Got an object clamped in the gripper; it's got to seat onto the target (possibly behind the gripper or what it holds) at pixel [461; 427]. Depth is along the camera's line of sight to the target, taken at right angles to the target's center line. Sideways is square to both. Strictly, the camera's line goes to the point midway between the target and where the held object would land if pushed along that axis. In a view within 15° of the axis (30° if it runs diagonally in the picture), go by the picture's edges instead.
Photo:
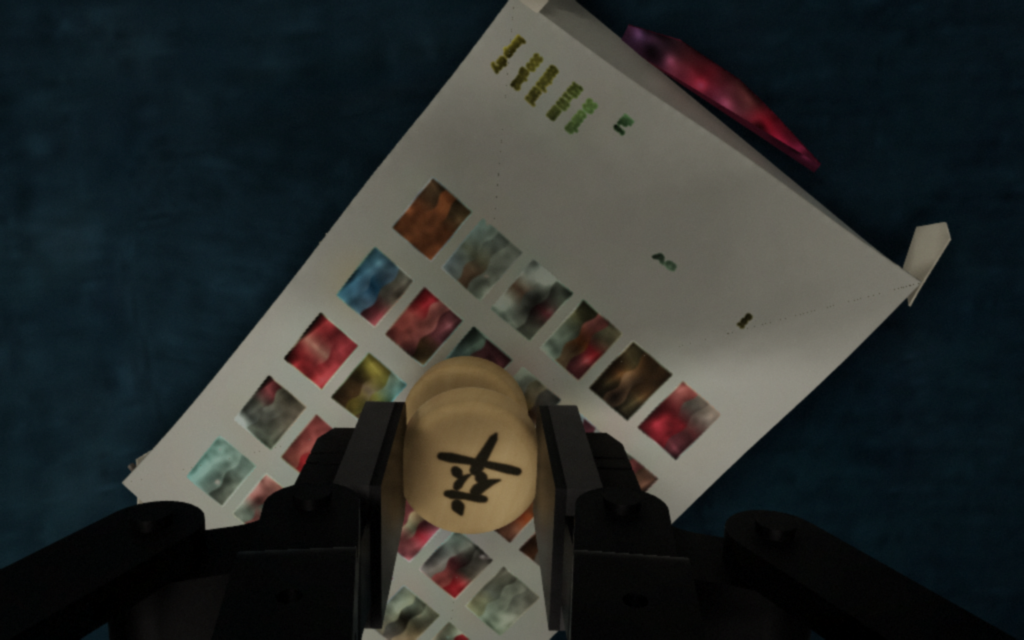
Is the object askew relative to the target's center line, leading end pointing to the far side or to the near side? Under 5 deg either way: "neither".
neither
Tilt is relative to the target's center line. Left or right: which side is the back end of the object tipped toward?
Right
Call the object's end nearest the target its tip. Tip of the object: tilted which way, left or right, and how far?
11° to the left
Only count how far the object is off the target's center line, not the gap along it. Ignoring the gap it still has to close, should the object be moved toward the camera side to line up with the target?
No
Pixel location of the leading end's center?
[470, 448]
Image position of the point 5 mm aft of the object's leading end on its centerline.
[470, 460]
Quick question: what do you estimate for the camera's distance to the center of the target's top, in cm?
18.3 cm
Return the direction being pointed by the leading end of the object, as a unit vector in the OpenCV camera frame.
[-0.03, -0.31, 0.95]
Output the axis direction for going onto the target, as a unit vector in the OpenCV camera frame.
[0.14, -0.22, 0.97]
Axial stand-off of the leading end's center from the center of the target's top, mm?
15.9 mm
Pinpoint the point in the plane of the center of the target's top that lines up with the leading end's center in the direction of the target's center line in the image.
[485, 420]
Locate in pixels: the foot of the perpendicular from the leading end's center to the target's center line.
[444, 455]
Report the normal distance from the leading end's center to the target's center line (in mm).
5.3
